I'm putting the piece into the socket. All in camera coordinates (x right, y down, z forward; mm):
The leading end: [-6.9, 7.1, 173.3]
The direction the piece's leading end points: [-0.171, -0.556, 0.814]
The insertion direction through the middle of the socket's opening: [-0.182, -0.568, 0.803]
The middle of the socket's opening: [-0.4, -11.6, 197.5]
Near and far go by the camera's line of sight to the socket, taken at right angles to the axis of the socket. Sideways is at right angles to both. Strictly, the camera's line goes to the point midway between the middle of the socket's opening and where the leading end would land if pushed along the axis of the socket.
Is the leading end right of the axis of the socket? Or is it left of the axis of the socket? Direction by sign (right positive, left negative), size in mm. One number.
-12.0

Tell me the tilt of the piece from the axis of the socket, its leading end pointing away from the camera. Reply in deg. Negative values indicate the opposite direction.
1.1

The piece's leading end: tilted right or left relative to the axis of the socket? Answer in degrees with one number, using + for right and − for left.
0.4
